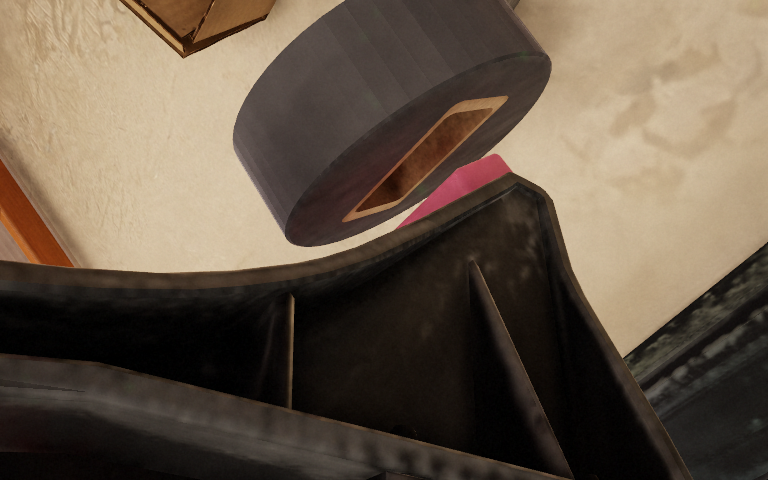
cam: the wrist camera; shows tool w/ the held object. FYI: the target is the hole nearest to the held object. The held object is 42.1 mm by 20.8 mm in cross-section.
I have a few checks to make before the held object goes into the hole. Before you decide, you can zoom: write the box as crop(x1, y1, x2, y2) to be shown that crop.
crop(250, 20, 510, 280)
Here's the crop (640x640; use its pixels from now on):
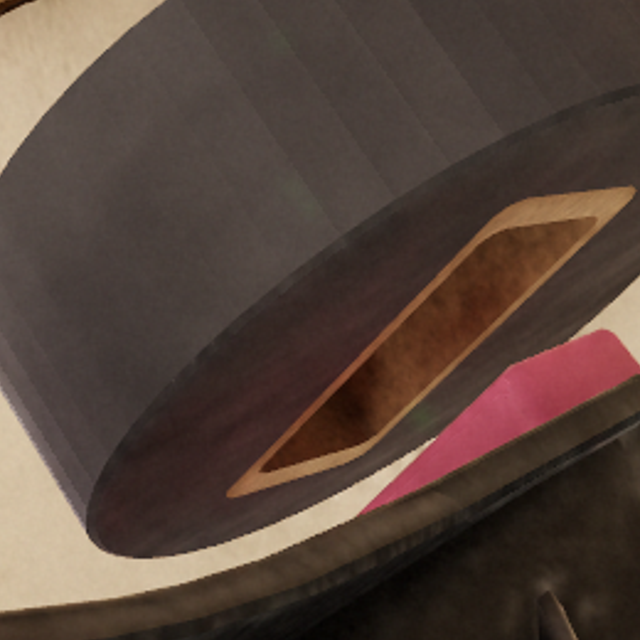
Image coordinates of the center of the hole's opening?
[422, 350]
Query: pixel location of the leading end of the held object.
[440, 455]
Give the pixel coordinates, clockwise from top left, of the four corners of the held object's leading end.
[281, 582], [506, 363], [614, 318], [390, 526]
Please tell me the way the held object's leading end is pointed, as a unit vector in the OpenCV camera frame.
[-0.57, -0.80, 0.16]
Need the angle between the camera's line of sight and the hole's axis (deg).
74.6°
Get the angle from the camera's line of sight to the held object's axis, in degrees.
80.8°
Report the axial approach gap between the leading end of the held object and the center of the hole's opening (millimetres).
10.9 mm
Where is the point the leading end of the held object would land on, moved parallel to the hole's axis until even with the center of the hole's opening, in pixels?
[385, 373]
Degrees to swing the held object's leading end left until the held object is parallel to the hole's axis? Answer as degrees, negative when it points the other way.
-2.5
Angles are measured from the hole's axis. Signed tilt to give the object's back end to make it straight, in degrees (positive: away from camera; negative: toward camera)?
-2.5°
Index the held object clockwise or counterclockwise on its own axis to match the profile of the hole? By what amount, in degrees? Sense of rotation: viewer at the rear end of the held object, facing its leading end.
Clockwise, 3.4°
